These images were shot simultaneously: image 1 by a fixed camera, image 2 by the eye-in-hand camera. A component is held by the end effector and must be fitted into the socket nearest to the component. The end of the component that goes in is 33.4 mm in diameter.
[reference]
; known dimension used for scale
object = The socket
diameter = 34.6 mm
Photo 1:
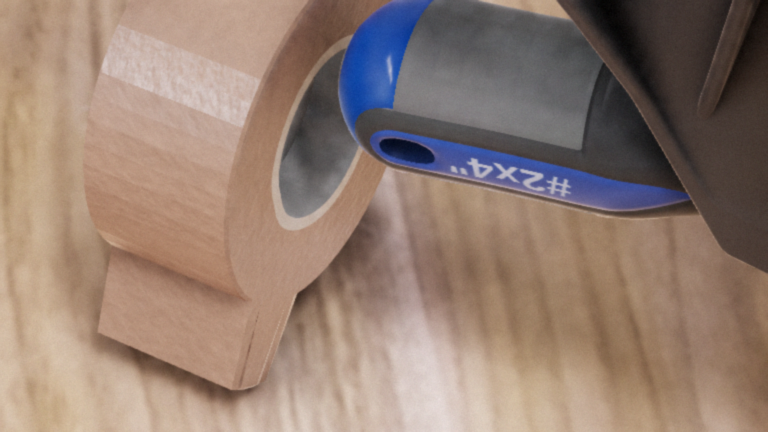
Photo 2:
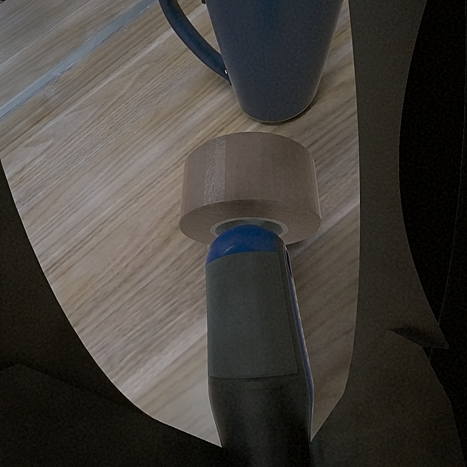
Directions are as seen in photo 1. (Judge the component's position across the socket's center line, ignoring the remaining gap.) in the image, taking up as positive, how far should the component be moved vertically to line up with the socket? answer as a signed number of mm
-13.0 mm
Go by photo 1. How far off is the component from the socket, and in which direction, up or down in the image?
13.0 mm up
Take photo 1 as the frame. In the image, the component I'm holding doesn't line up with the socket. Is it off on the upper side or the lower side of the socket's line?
upper
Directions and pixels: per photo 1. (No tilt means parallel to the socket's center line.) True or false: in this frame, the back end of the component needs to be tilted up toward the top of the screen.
False
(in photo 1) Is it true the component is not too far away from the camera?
Yes
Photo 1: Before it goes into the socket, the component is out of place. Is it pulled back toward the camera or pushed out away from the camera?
Pulled back
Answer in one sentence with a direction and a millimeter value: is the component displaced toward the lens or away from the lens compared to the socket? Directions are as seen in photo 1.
It is displaced 12.5 mm toward the lens.
